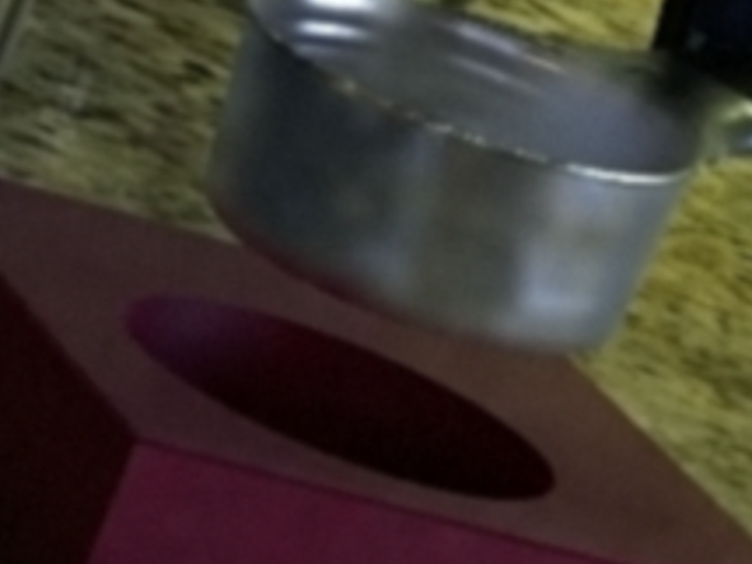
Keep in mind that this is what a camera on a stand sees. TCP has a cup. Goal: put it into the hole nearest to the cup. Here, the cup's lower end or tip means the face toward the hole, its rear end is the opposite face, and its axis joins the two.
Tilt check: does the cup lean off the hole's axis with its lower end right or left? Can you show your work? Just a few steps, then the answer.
Lower end at x=406, y=266
20 mm back along its center line: x=460, y=118
If it were straight, that would be at x=467, y=118
The difference has a component of 5.9 px left
At about 8.19 px/mm, that's 5.9 / 8.19 = 0.7 mm
Its rear end leans asin(0.7 / 20) = 2° that way, so its lower end points right
Answer: Right
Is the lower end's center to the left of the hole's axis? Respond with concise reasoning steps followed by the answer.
Lower end at x=406, y=266, hole at x=339, y=396
Gap along the axis ≈ 17.5 mm
Pushed straight in, it lands at x=354, y=394
Its miss has a component of 13.3 px right
Scale that way ≈ 8.11 px/mm
Offset = 13.3 / 8.11 = 1.6 mm
Answer: No
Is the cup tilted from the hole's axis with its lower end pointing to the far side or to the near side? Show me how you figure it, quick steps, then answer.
Lower end at x=406, y=266
20 mm back along its center line: x=460, y=118
If it were straight, that would be at x=467, y=118
The difference has a component of 1.7 px to the near side
At about 1.58 px/mm, that's 1.7 / 1.58 = 1.1 mm
Its rear end leans asin(1.1 / 20) = 3° that way, so its lower end points to the far side
Answer: Far side
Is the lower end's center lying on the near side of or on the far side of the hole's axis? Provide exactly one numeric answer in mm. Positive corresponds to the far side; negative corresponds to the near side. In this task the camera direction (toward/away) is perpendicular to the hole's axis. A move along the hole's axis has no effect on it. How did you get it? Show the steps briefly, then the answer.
Lower end at x=406, y=266, hole at x=339, y=396
Gap along the axis ≈ 17.5 mm
Pushed straight in, it lands at x=354, y=394
Its miss has a component of 6.9 px to the far side
Scale that way ≈ 1.94 px/mm
Offset = 6.9 / 1.94 = 3.6 mm
Answer: 3.6
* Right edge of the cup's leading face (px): x=610, y=342
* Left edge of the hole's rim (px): x=123, y=307
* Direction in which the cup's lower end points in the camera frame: [-0.34, 0.89, 0.29]
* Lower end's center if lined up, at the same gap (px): x=392, y=267
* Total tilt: 4°
